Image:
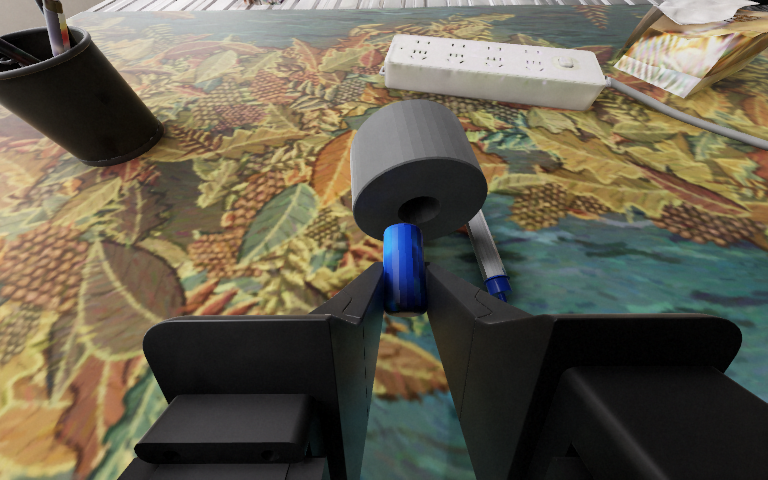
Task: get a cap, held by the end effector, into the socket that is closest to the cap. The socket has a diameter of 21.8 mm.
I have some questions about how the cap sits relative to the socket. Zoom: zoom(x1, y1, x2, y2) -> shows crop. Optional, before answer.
zoom(310, 150, 510, 350)
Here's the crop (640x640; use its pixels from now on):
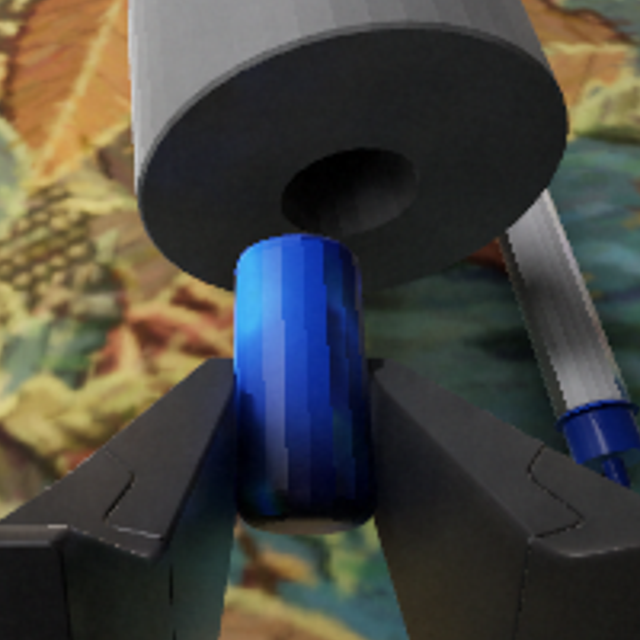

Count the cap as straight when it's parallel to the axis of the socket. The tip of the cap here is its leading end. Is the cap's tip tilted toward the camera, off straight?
Yes.

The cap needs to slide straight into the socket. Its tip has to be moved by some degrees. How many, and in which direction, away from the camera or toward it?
3.2 degrees, away from the camera.

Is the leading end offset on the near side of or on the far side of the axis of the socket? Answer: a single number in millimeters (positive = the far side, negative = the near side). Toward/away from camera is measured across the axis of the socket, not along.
-6

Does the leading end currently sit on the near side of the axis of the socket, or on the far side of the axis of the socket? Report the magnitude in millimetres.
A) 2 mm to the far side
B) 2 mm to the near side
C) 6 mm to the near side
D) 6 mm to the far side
C

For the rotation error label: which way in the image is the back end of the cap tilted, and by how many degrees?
Left, 7.0°

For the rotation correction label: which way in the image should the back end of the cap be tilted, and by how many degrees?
Right, 7.0°
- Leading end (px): (297, 263)
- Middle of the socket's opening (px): (350, 195)
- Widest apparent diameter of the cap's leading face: 124 px
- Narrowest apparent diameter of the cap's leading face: 58 px
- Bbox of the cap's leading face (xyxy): [235, 232, 358, 291]
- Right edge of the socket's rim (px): (420, 180)
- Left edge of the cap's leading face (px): (236, 269)
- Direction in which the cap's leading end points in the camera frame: [0.00, -0.90, 0.44]
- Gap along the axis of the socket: 14 mm
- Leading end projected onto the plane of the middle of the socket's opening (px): (283, 185)
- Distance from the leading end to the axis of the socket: 11 mm
